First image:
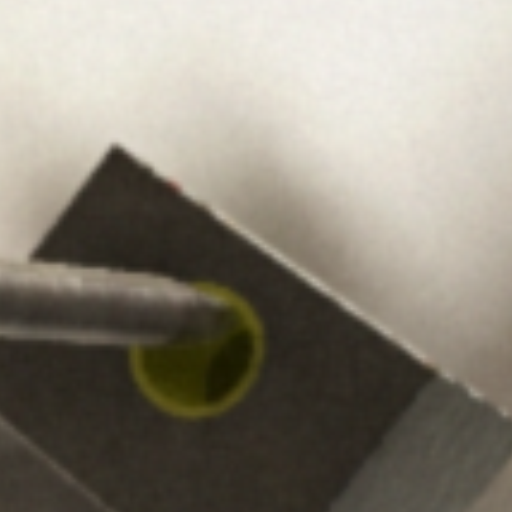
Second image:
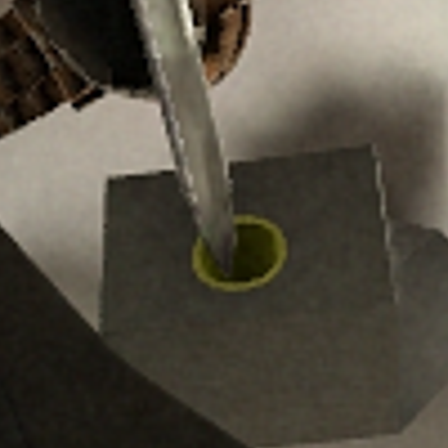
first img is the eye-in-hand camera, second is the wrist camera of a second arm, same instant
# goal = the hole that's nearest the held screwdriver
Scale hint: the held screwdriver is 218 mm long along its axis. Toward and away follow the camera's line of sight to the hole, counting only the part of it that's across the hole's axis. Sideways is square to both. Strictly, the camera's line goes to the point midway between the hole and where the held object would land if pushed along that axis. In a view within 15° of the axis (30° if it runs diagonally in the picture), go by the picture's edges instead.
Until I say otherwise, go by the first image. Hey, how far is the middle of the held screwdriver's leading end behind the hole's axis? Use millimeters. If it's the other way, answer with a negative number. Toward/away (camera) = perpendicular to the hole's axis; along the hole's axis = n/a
-1.9
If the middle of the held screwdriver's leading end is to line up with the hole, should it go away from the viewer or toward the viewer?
away
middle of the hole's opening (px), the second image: (239, 252)
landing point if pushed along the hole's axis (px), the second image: (228, 279)
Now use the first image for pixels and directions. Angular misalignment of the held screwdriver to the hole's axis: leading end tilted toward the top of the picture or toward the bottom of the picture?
up
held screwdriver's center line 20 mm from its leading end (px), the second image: (194, 141)
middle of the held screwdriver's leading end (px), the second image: (227, 276)
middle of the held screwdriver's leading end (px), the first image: (235, 319)
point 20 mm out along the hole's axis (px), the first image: (99, 297)
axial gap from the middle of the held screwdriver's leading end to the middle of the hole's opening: 0.7 mm
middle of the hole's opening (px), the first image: (196, 350)
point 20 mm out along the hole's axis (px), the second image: (219, 136)
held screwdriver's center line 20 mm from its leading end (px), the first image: (129, 309)
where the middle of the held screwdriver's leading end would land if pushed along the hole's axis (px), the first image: (238, 321)
